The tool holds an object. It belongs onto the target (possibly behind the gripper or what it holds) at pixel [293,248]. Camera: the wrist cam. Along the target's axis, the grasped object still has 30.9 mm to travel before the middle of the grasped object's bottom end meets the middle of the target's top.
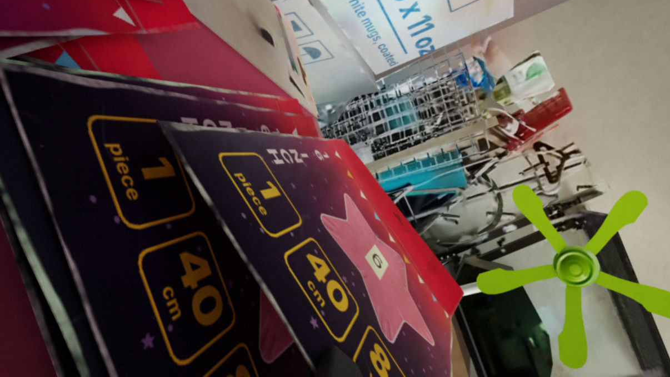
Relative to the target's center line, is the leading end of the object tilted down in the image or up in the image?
down
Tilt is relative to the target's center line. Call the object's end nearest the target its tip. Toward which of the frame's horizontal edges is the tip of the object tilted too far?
Toward the bottom edge
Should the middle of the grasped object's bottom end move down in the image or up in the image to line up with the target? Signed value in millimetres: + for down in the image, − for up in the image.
-17.2
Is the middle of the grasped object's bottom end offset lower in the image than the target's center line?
yes
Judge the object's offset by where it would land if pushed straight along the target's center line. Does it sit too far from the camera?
Yes.
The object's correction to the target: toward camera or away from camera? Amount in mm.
Toward camera, 20.1 mm.
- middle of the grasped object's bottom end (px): (363, 257)
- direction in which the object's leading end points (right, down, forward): [-0.80, 0.56, 0.23]
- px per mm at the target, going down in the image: 1.8
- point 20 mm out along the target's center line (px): (324, 237)
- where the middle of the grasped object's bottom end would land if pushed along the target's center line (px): (316, 272)
